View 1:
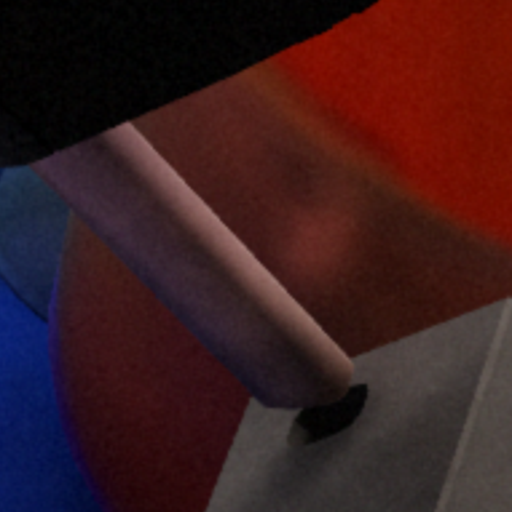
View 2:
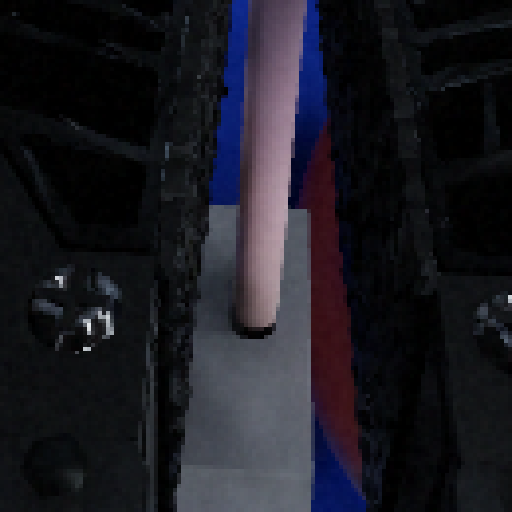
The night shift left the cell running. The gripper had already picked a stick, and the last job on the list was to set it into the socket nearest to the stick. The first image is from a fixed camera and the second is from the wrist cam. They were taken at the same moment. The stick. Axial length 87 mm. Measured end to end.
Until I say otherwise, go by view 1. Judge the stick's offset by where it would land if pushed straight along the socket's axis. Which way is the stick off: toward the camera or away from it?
Toward the camera, 1.1 mm.

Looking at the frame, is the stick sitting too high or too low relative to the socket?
Too high

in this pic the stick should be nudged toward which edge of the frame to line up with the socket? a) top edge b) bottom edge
b

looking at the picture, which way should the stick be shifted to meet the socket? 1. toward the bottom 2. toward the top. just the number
1

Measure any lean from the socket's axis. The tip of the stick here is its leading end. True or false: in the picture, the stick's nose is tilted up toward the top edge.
False

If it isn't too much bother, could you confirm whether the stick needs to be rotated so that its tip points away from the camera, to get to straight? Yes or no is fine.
No

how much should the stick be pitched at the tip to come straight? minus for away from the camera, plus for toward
+9°

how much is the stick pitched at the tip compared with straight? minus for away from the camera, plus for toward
-9°
